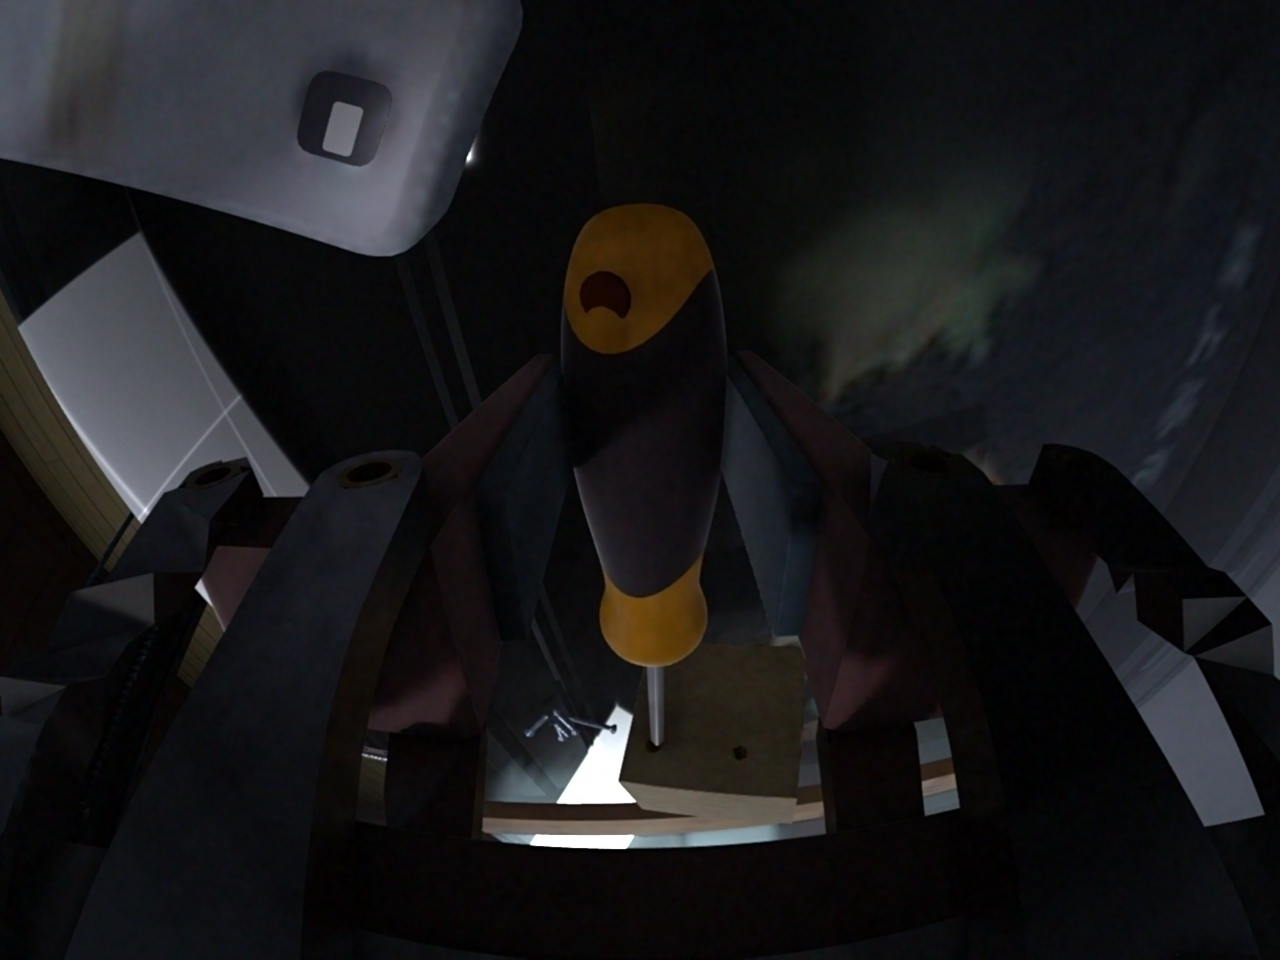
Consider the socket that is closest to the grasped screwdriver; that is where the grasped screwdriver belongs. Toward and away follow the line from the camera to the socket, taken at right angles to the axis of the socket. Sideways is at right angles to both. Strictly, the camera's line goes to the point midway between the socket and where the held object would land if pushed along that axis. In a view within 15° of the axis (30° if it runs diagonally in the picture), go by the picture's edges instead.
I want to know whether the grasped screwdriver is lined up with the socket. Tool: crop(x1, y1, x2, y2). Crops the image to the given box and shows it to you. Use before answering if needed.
crop(610, 700, 710, 800)
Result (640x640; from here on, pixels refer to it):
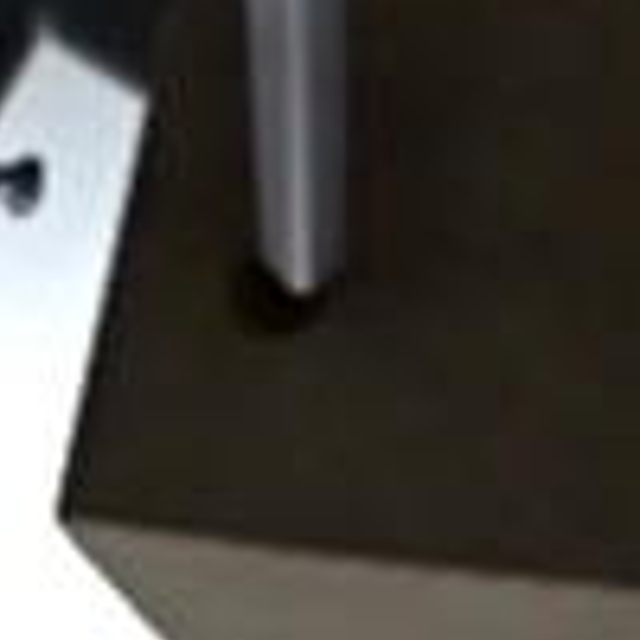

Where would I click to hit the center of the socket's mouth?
[278, 289]

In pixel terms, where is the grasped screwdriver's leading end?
[305, 279]

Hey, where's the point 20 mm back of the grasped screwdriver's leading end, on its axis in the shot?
[302, 157]

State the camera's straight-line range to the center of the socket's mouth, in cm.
23.6 cm

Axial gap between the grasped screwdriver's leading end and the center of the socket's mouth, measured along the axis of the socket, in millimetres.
1.7 mm

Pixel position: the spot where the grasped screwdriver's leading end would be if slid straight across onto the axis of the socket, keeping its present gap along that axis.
[273, 280]

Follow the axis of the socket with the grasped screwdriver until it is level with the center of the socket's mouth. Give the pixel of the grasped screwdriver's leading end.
[310, 288]

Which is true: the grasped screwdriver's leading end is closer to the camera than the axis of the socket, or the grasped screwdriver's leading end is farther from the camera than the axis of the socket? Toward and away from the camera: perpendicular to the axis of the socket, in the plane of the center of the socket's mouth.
closer

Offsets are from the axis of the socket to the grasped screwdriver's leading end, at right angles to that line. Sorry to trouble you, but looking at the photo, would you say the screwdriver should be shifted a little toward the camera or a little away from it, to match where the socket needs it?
away

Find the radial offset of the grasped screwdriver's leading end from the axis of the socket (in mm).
2.1
